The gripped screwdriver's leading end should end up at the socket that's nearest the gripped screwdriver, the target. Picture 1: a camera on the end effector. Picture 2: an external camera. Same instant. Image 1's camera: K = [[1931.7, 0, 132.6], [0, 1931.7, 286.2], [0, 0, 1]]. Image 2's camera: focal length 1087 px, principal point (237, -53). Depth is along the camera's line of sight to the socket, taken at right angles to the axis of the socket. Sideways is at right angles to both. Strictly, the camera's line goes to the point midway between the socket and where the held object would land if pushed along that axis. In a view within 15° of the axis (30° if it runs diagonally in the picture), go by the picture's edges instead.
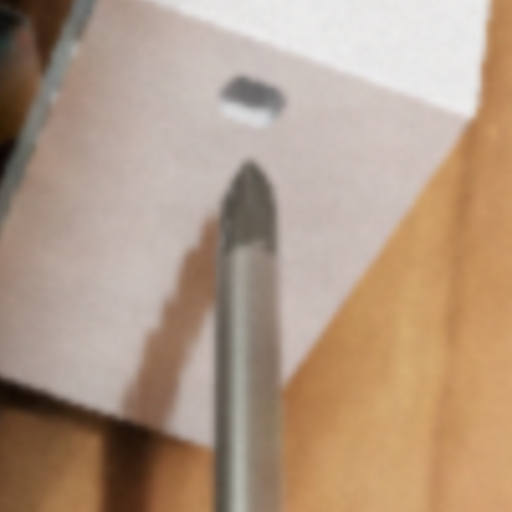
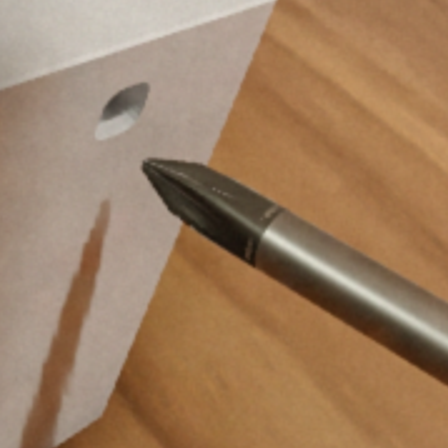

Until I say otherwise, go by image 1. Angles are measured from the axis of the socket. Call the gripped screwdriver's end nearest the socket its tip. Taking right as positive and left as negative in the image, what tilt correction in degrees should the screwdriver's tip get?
8°
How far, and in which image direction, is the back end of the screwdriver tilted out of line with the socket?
8° to the right
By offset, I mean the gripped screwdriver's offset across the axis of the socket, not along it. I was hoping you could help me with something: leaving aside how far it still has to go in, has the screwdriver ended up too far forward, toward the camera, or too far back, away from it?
back
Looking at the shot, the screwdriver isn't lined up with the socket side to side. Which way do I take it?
Left
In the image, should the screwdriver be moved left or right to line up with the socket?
Left
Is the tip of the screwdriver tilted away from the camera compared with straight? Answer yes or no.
yes
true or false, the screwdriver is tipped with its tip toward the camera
false
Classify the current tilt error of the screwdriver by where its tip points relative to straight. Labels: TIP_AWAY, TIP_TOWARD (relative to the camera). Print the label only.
TIP_AWAY
